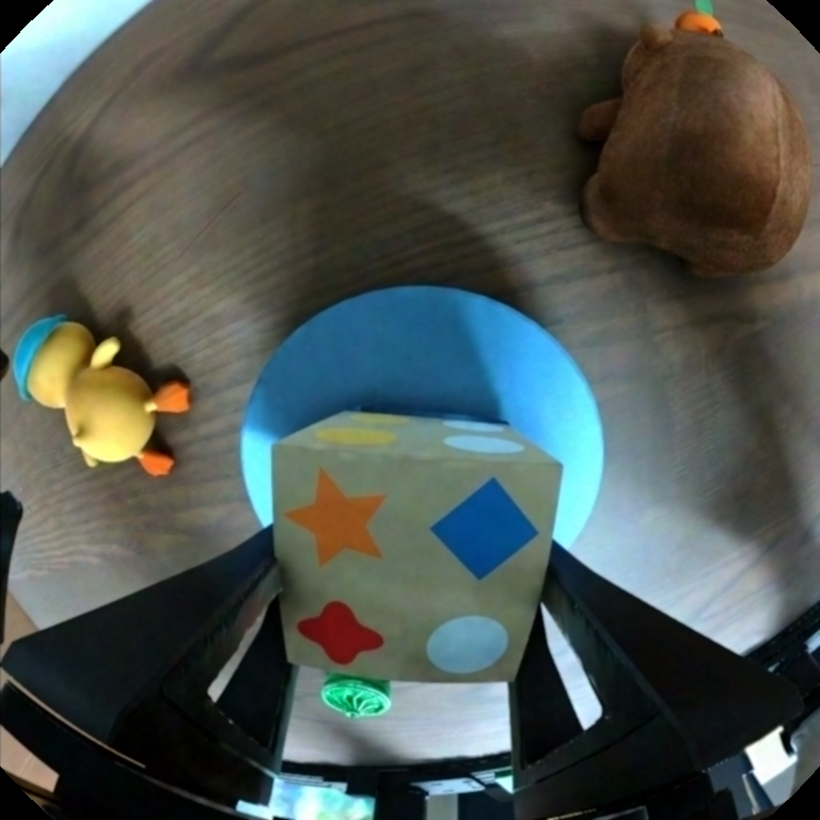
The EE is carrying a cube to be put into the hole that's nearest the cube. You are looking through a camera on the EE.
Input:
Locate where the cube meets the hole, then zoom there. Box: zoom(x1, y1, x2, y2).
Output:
zoom(200, 340, 660, 800)
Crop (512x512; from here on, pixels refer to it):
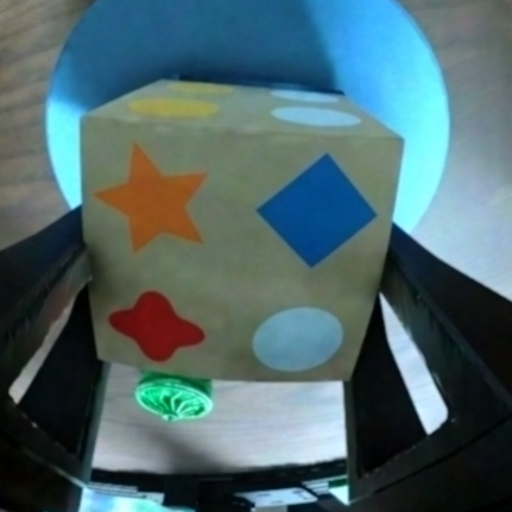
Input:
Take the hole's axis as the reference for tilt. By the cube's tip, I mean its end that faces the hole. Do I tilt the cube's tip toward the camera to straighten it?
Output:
Yes.
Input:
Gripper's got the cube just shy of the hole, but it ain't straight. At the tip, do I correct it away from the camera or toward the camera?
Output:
Toward
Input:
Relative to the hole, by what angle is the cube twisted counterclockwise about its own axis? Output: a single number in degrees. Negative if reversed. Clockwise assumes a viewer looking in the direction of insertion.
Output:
1.3
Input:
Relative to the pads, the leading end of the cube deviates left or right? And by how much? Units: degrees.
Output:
Right, 2.3°
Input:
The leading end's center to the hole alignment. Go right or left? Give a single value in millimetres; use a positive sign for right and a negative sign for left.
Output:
0.1
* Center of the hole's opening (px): (244, 164)
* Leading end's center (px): (243, 175)
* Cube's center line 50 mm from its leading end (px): (232, 279)
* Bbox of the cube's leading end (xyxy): [153, 77, 343, 258]
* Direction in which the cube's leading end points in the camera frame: [0.05, -0.11, 0.99]
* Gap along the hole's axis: 7.1 mm
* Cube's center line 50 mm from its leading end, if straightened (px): (231, 323)
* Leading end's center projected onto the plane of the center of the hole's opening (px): (244, 162)
